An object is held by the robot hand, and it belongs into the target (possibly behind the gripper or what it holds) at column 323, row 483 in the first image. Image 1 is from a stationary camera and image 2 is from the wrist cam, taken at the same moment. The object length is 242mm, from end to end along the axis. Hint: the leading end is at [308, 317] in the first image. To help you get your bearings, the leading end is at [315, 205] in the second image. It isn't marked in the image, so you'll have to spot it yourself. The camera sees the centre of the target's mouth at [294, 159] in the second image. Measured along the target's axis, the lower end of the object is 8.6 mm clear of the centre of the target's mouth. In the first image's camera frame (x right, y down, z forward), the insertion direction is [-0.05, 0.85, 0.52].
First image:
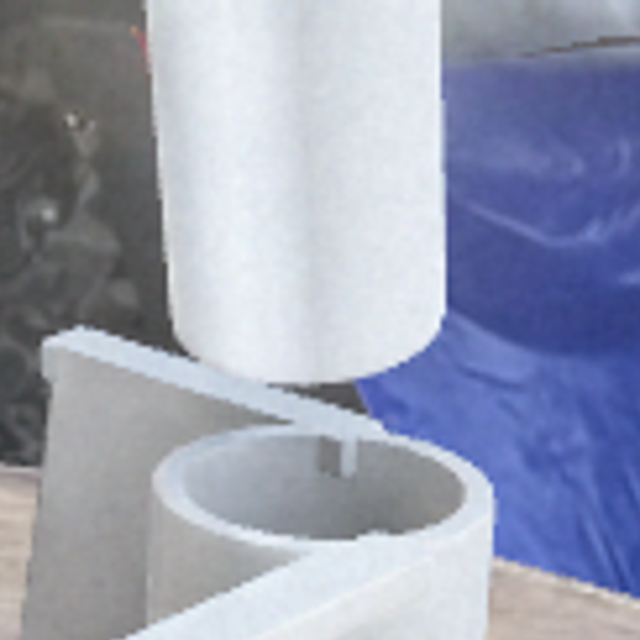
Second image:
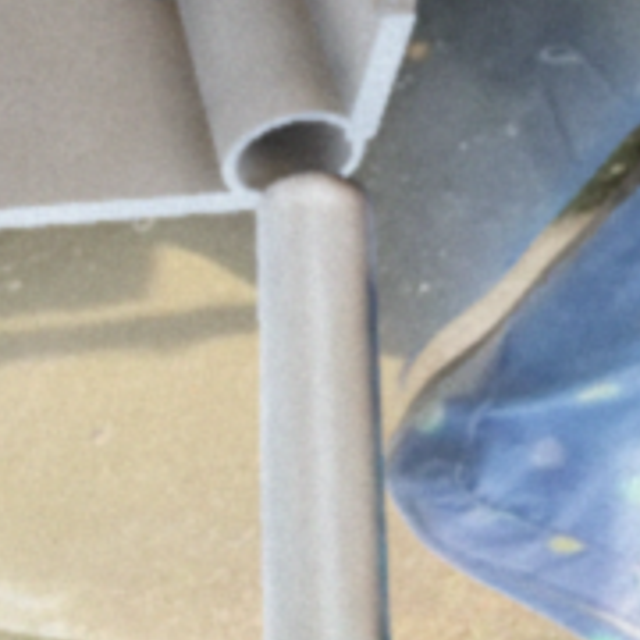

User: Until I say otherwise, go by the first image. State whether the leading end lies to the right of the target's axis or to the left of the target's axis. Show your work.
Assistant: Leading end at [308, 317], target at [323, 483]
Gap along the axis ≈ 8.6 mm
Pushed straight in, it lands at [301, 472]
Its miss has a component of 23.3 px to the left
Scale that way ≈ 18.7 px/mm
Offset = 23.3 / 18.7 = 1.2 mm
Answer: Left

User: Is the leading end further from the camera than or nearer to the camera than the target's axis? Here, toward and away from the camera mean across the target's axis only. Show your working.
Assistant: The first image: leading end at [308, 317], target at [323, 483]
The second image: leading end at [315, 205], target at [294, 159]
Let g be the gap along the axis, d the offset away from the first image's camera, and s the offset to the right in the first image
s ≈ -1.2 mm
In the first image it looks 8.5 mm out along the axis: 0.93 g + 0.36 d = 8.5
In the second image it looks 1.0 mm across the axis (right is positive): 0.96 d + 0.29 s = 1.0
Solving: g = 8.6 mm, d = 1.4 mm
Answer: Further

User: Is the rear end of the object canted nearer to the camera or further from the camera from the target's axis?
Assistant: Nearer
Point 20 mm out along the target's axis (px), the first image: [342, 105]
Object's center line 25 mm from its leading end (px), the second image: [320, 380]
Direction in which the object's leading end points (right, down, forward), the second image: [0.00, -0.90, 0.43]
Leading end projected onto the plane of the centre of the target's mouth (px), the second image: [299, 149]
